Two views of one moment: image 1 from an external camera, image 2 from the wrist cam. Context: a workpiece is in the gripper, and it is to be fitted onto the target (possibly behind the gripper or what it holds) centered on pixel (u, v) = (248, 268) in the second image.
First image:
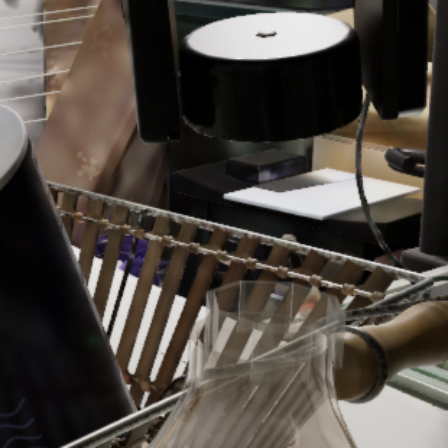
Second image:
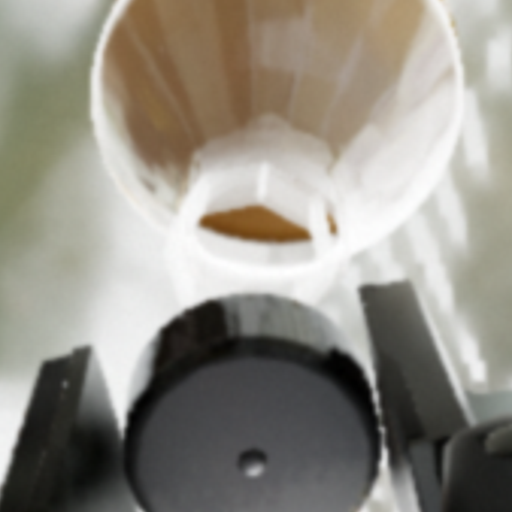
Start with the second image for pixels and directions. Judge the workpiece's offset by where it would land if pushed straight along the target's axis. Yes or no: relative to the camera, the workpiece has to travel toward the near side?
No
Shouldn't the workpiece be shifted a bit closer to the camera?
No
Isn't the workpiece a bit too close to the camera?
Yes
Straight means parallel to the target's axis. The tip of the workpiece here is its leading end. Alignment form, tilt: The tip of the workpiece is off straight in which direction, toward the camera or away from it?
The tip is off straight by 11° away from the camera.
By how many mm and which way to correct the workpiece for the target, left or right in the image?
1.9 mm left
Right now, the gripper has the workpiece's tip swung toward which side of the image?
Left
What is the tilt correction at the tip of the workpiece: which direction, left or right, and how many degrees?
Right, 3°
